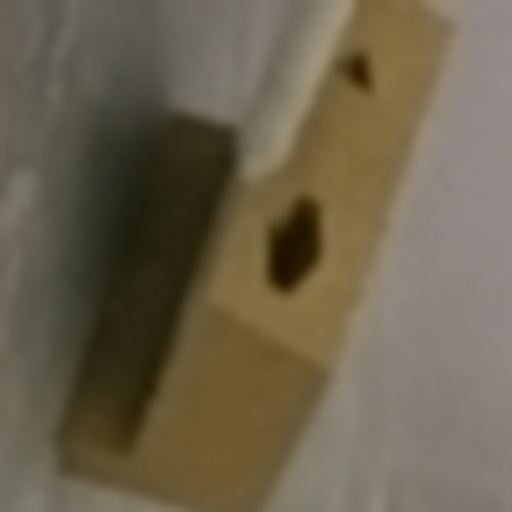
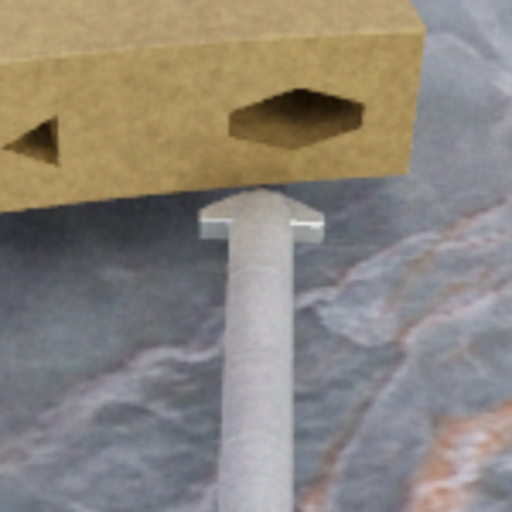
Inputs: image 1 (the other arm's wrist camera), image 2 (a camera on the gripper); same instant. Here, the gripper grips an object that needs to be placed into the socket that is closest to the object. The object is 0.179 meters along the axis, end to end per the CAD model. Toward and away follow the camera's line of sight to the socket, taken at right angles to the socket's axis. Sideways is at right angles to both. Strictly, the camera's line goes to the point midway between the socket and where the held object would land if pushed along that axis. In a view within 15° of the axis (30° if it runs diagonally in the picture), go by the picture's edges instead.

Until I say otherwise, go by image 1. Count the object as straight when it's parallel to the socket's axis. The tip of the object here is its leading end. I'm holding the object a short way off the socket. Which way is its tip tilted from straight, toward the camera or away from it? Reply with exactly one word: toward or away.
toward
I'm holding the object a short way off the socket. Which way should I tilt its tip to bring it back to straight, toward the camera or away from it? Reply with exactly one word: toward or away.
away
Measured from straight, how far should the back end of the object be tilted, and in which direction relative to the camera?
12.4°, toward the camera
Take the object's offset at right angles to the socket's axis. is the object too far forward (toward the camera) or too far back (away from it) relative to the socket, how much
too far back, 3.5 mm
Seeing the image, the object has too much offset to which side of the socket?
The left
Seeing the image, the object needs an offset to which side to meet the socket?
The right
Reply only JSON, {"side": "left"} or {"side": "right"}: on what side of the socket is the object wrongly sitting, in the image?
{"side": "left"}
